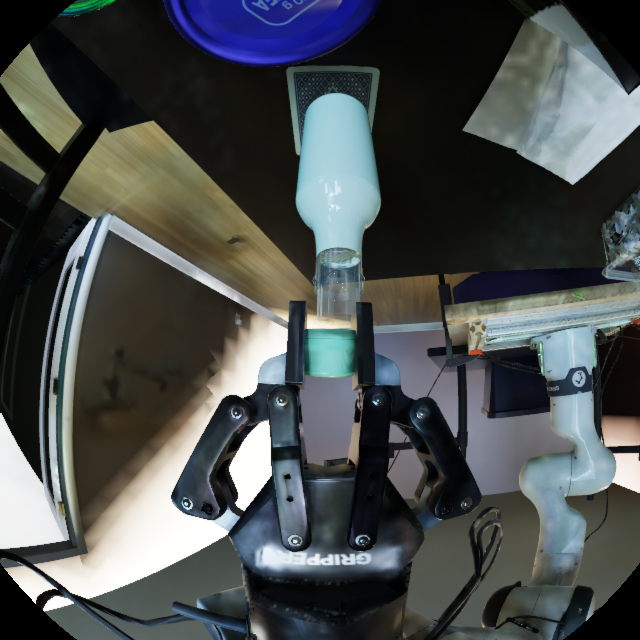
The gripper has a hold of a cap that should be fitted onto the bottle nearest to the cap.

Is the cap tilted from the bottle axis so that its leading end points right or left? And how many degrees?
Right, 1°
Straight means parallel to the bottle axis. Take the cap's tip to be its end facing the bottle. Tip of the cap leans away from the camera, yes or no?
No
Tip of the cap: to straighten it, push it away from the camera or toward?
Away
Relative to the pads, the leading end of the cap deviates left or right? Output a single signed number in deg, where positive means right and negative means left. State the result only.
+1
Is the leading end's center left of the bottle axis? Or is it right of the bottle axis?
Left
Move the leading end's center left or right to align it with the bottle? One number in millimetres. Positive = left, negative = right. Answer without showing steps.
-4
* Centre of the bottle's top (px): x=338, y=319
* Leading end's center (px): x=330, y=330
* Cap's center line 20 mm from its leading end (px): x=328, y=373
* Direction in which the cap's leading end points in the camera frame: [0.03, -0.99, 0.10]
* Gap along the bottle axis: 5 mm
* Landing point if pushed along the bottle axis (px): x=330, y=320
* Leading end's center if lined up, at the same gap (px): x=338, y=329
